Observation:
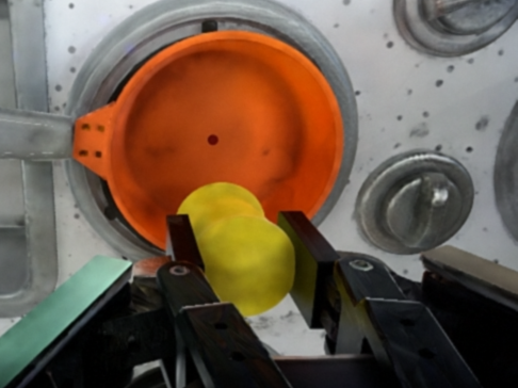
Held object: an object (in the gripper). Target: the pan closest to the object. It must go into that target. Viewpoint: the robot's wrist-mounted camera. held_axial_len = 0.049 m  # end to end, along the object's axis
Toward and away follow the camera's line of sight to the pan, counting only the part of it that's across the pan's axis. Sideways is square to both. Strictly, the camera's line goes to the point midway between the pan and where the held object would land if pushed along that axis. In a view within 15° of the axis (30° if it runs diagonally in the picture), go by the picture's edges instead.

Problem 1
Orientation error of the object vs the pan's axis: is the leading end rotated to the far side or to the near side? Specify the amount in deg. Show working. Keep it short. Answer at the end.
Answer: Leading end at (219, 225)
30 mm back along its center line: (235, 255)
If it were straight, that would be at (236, 262)
The difference has a component of 6.4 px to the near side
At about 2.73 px/mm, that's 6.4 / 2.73 = 2.3 mm
Its back end leans asin(2.3 / 30) = 4° that way, so its leading end points to the far side
Answer: 4 degrees to the far side
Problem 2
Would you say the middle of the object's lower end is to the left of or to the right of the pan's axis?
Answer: left
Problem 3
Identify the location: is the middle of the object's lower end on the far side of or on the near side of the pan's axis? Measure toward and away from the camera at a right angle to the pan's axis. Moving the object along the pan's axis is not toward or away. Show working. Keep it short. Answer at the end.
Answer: Leading end at (219, 225), pan at (221, 155)
Gap along the axis ≈ 6.4 mm
Pushed straight in, it lands at (216, 219)
Its miss has a component of 54.0 px to the far side
Scale that way ≈ 2.41 px/mm
Offset = 54.0 / 2.41 = 22.4 mm
Answer: far side
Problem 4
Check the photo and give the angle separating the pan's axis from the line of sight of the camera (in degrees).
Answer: 19
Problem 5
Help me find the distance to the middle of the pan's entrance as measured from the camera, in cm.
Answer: 19.0 cm
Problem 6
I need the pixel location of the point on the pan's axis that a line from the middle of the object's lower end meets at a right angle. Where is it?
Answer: (225, 159)
